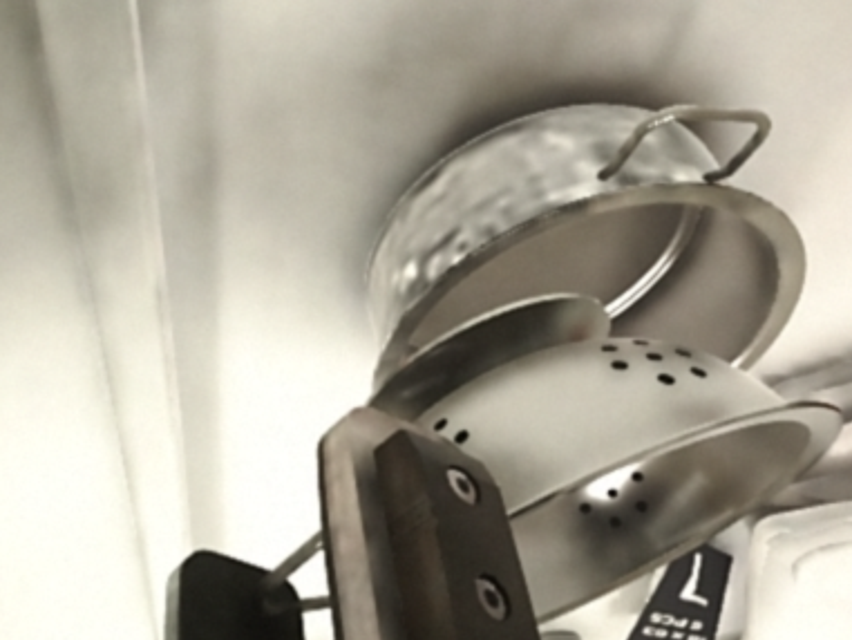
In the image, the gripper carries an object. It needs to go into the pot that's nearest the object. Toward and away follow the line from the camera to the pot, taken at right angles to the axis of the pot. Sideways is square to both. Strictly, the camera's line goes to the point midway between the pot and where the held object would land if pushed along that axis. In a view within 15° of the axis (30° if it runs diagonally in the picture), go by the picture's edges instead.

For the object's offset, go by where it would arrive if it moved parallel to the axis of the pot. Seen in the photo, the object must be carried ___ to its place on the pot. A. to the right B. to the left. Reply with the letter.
A

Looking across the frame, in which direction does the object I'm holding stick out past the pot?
To the left.
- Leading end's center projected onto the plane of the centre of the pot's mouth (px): x=460, y=328
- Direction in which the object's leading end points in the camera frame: [-0.37, -0.80, 0.47]

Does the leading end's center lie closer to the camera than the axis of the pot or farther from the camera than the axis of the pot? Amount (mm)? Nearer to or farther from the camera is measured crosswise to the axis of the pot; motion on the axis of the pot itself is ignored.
28 mm closer
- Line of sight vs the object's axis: 67.8 deg

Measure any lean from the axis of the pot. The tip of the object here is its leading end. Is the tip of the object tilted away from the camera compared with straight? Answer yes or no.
no

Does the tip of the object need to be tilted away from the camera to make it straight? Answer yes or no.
yes
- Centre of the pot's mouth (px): x=585, y=354
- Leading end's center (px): x=481, y=382
